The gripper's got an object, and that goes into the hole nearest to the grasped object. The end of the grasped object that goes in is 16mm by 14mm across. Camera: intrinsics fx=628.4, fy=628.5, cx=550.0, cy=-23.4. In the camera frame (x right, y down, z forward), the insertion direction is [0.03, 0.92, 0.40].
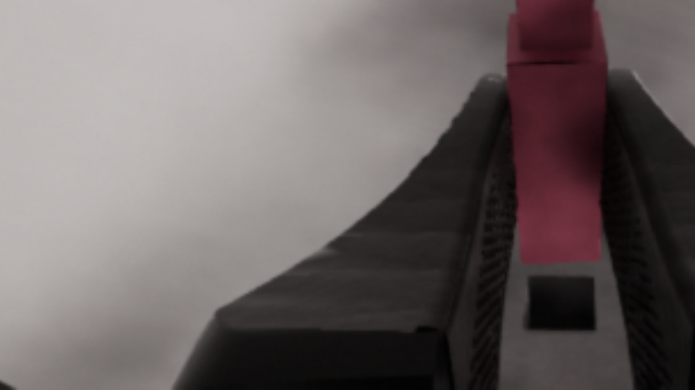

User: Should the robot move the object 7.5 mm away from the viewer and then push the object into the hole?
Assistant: No. Tilt the object's rear end 9° away from the viewer, pivoting on its leading end. Twist it 3° clockwise, as seen from its rear end. Then make that move, and push it straight in.
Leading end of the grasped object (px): (559, 233)
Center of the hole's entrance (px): (559, 301)
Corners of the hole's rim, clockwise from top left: (527, 275), (594, 276), (595, 330), (522, 329)
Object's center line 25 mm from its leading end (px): (557, 149)
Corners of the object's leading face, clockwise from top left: (521, 206), (594, 203), (600, 262), (520, 265)
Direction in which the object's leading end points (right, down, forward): [0.02, 0.85, 0.53]
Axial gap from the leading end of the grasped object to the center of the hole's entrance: 29.7 mm
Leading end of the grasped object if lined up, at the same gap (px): (557, 206)
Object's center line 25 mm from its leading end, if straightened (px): (556, 135)
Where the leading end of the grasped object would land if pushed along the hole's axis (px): (561, 330)
